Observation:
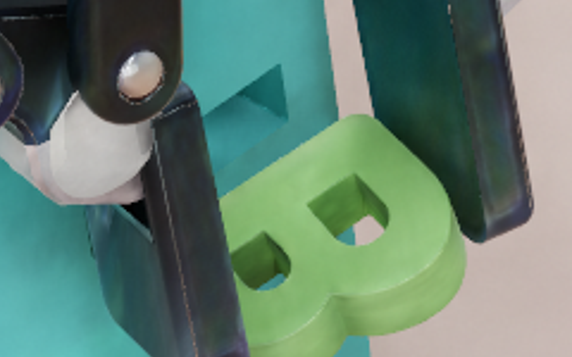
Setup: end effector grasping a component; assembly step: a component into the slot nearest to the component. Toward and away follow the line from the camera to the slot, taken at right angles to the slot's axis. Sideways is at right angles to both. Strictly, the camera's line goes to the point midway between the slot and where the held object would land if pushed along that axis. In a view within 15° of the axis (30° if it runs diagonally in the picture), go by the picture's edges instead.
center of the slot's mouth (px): (187, 160)
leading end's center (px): (260, 197)
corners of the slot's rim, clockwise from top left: (82, 200), (280, 62), (289, 121), (92, 259)
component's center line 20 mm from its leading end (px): (352, 301)
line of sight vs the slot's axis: 52°
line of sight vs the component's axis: 50°
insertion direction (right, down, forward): [-0.65, -0.37, 0.67]
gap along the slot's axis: 13.2 mm
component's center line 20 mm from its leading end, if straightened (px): (386, 269)
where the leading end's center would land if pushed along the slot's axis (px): (180, 152)
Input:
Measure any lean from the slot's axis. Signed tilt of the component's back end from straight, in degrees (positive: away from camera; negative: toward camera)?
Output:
-5°
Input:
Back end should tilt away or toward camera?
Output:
away
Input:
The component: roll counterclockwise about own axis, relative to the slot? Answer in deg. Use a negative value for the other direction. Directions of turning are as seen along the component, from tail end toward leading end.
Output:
13
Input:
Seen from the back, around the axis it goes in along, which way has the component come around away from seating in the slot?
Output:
Counterclockwise
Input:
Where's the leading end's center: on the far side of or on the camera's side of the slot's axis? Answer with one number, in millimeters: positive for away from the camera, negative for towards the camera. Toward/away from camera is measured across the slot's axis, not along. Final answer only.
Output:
-1.8
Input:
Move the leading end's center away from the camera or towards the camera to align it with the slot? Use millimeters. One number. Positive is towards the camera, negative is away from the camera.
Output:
-1.8
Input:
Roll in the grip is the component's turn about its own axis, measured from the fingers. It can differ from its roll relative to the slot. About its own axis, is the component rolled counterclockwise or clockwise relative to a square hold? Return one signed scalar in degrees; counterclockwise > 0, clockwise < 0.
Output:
13
